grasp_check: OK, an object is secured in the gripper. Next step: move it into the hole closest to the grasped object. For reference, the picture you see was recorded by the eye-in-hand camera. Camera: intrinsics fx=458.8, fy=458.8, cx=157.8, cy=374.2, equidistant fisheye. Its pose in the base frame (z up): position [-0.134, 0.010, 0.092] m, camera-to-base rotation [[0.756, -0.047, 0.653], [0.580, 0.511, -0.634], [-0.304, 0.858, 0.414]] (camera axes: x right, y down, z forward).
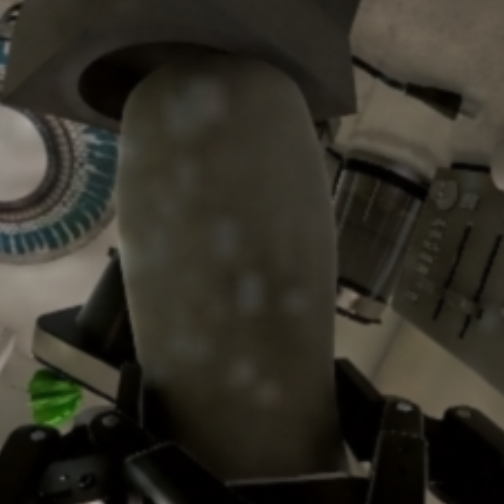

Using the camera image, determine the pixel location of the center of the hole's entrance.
[173, 93]

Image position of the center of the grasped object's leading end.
[214, 113]

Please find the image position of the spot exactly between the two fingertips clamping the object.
[234, 376]

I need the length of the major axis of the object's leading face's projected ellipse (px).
177 px

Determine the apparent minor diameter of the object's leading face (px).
109 px

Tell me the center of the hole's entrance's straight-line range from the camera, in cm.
21.9 cm

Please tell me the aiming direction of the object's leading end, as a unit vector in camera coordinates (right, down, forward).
[-0.03, -0.99, 0.13]

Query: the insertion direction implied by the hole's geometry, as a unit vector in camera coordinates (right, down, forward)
[0.04, -0.99, -0.11]

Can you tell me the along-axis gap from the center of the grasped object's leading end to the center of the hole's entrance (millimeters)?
10.8 mm

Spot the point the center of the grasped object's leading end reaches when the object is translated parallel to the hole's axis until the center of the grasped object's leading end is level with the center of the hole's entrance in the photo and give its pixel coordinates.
[214, 93]

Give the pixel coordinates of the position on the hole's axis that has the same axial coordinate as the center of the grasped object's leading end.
[173, 113]

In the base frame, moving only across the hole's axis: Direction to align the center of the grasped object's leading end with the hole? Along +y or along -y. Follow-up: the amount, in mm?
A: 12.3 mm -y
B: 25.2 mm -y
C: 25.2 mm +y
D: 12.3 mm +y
A

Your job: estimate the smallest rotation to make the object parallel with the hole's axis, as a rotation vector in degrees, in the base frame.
[13, 6, -3]

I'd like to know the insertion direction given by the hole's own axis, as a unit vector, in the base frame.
[0.00, -0.41, -0.91]

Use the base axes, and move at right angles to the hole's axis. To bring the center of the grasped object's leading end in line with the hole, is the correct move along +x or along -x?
-x

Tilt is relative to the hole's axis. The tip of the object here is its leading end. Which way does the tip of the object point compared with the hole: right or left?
Left

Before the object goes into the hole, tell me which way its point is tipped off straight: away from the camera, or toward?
Away

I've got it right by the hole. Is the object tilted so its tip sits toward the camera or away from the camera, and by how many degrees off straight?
Tip away from the camera, 14°

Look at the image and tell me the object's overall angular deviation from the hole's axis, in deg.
15°
